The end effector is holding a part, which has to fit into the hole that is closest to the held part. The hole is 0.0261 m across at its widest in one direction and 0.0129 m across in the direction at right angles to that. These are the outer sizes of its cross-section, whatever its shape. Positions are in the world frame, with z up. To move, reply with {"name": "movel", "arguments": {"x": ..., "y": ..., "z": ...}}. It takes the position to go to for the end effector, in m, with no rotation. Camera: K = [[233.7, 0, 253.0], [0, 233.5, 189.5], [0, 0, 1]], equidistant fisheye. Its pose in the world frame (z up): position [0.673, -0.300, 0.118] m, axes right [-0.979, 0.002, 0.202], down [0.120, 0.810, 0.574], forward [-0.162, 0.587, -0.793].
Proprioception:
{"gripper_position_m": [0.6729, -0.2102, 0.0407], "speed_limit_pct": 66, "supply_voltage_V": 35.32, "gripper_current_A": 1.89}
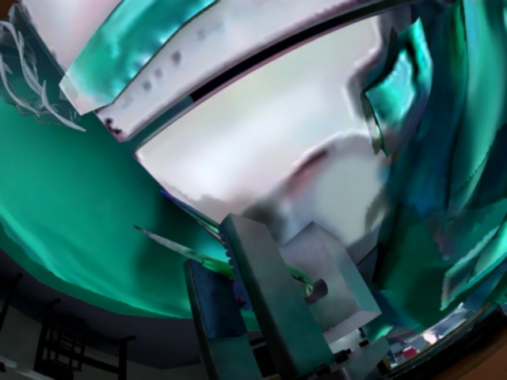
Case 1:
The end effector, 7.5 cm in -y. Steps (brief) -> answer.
Now at [0.6729, -0.2102, 0.0407]
Move by [0.0000, -0.0750, 0.0000]
x: 0.6729 + 0.0000 = 0.6729
y: -0.2102 - 0.0750 = -0.2852
z: 0.0407 + 0.0000 = 0.0407
=> {"name": "movel", "arguments": {"x": 0.6729, "y": -0.2852, "z": 0.0407}}
